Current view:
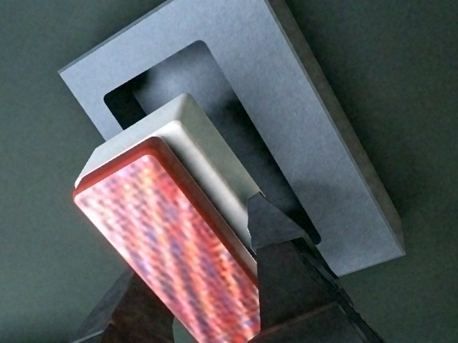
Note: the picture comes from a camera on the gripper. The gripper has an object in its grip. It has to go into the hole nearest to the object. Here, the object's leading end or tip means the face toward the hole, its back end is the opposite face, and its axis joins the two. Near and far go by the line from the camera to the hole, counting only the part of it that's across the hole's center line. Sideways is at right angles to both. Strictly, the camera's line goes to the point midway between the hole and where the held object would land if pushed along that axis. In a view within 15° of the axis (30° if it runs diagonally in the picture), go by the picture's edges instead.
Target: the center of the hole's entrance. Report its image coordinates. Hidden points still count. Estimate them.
(214, 170)
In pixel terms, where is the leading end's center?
(209, 209)
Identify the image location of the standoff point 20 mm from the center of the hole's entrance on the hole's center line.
(198, 203)
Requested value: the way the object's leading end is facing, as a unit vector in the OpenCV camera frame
[0.08, -0.49, 0.87]
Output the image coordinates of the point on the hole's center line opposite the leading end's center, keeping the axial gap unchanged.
(207, 184)
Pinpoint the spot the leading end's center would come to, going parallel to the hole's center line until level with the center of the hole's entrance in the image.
(216, 195)
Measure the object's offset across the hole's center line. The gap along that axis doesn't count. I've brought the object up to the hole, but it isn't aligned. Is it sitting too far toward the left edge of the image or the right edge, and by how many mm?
The right edge, 4 mm
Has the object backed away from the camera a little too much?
Yes
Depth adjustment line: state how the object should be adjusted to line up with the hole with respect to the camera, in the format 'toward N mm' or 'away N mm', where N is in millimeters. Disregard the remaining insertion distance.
toward 8 mm
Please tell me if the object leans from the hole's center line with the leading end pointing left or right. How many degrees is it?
Left, 8 deg
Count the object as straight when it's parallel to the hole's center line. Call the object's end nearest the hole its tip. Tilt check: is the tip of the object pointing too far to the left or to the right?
left
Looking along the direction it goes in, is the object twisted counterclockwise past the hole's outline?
Yes.
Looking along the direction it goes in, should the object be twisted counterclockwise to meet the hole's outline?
No.
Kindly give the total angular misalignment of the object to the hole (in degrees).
8 deg
